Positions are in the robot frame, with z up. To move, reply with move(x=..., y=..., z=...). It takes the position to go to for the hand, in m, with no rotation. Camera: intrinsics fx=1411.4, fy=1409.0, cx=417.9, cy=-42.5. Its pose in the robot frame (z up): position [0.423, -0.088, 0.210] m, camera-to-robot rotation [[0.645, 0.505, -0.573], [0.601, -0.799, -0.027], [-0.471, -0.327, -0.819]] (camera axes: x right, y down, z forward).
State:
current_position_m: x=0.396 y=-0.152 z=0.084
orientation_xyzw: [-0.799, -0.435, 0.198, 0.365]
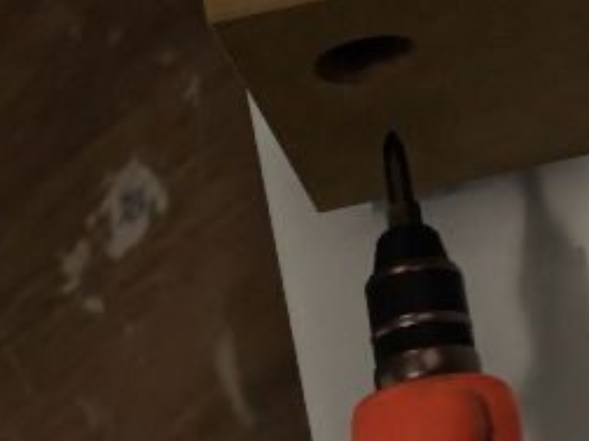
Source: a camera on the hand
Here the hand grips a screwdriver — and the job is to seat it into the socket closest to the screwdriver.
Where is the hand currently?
x=0.396 y=-0.152 z=0.084

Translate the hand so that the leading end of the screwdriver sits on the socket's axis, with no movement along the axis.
move(x=0.400, y=-0.146, z=0.101)
